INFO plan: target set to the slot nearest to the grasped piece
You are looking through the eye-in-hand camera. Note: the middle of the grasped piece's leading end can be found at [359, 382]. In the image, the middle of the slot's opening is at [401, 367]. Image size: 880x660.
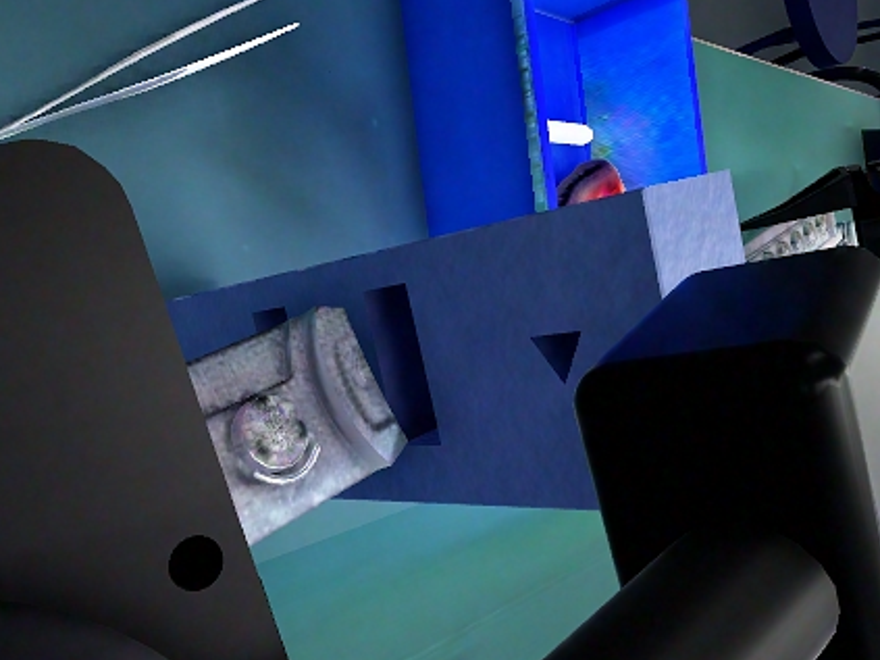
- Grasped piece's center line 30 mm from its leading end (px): [258, 432]
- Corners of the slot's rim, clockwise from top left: [362, 291], [405, 282], [441, 445], [397, 446]
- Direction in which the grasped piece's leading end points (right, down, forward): [0.70, -0.34, 0.63]
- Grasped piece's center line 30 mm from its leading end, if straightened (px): [260, 418]
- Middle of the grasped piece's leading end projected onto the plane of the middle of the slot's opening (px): [400, 367]
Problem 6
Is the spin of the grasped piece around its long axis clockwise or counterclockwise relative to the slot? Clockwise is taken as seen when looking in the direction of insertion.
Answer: Counterclockwise
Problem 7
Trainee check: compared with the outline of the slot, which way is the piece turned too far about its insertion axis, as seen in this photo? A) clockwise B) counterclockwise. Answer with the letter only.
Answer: B
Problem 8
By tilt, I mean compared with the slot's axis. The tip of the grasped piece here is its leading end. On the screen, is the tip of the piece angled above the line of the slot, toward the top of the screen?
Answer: Yes
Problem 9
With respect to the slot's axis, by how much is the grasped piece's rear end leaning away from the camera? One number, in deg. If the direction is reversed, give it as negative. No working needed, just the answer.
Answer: 5.2
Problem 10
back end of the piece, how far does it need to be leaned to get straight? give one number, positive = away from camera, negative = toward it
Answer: -5.2°
